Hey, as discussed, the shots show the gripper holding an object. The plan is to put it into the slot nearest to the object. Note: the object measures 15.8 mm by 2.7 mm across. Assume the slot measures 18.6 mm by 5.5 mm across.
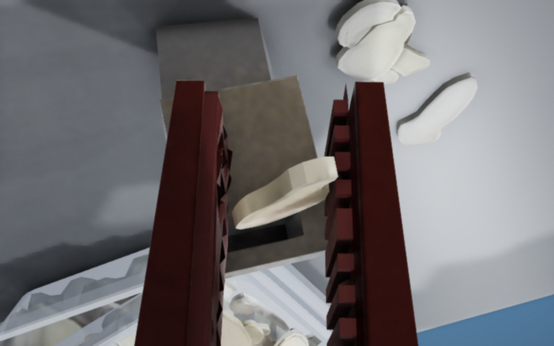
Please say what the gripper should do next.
Roll the object 6.1° clockwise, as seen from its tail end. Then push it straight in.

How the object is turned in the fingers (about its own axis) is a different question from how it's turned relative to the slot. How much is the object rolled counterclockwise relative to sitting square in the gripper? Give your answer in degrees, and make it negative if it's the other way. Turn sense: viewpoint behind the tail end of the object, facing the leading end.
+20.2

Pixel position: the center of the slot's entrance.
[260, 232]

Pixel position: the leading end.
[274, 213]

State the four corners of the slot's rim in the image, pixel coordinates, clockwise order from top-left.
[214, 229], [299, 210], [305, 235], [220, 254]

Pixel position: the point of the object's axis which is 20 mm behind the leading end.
[291, 192]

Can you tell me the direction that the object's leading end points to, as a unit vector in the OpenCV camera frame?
[-0.12, 0.21, 0.97]

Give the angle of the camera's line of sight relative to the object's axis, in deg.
11.0°

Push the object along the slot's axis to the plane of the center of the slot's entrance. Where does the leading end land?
[259, 230]
